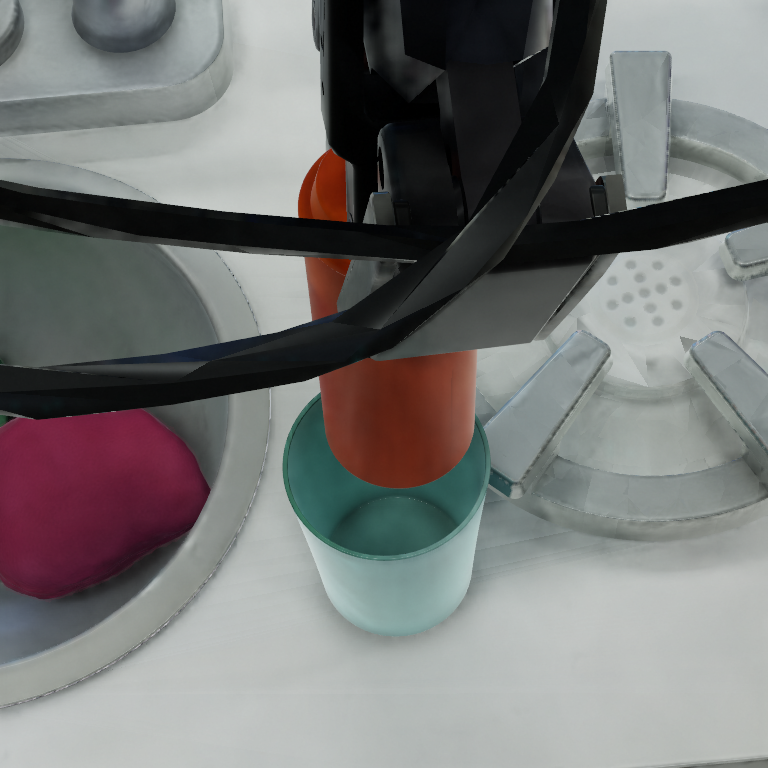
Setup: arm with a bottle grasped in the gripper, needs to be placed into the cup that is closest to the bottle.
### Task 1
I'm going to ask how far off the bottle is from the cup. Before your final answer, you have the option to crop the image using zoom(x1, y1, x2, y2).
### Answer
zoom(170, 190, 610, 630)
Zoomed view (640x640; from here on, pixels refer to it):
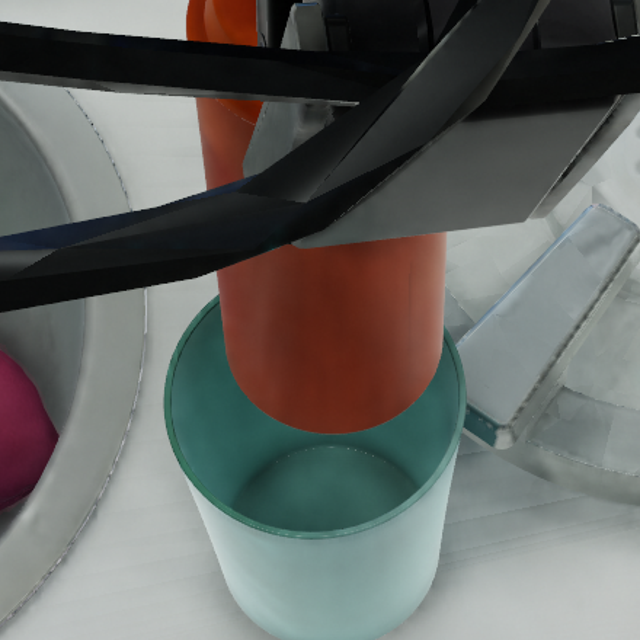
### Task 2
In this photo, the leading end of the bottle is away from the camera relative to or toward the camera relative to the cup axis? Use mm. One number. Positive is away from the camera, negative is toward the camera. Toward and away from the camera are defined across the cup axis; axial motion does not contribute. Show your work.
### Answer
Bottom at (334, 342), cup at (314, 395)
Gap along the axis ≈ 4.0 mm
Pushed straight in, it lands at (334, 352)
Its miss has a component of 41.1 px away from the camera
Scale that way ≈ 5.86 px/mm
Offset = 41.1 / 5.86 = 7.0 mm
Answer: 7.0
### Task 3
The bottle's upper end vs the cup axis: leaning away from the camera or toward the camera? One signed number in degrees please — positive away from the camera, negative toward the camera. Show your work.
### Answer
If it were straight, the bottle would be seen about 25° from end-on
It's seen about 30° from end-on
Its upper end leans 30 - 25 = 5° away from the camera, so its bottom points toward the camera
Answer: 5
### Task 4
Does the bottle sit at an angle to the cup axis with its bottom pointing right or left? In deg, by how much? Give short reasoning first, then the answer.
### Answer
Bottom at (334, 342)
20 mm back along its center line: (331, 275)
If it were straight, that would be at (329, 286)
The difference has a component of 2.7 px right
At about 6.72 px/mm, that's 2.7 / 6.72 = 0.4 mm
Its upper end leans asin(0.4 / 20) = 1° that way, so its bottom points left
Answer: Left, 1 degree
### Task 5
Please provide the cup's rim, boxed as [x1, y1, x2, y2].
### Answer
[170, 266, 458, 529]
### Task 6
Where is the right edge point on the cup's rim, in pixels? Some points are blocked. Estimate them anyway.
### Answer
(458, 383)
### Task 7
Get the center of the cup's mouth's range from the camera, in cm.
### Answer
41.3 cm
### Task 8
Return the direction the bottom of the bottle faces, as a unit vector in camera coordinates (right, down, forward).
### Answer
[0.03, 0.51, 0.86]
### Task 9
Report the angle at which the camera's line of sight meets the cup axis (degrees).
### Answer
23 degrees
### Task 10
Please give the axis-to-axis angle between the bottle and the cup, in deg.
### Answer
5 degrees
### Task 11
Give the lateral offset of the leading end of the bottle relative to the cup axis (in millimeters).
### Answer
7.9 mm
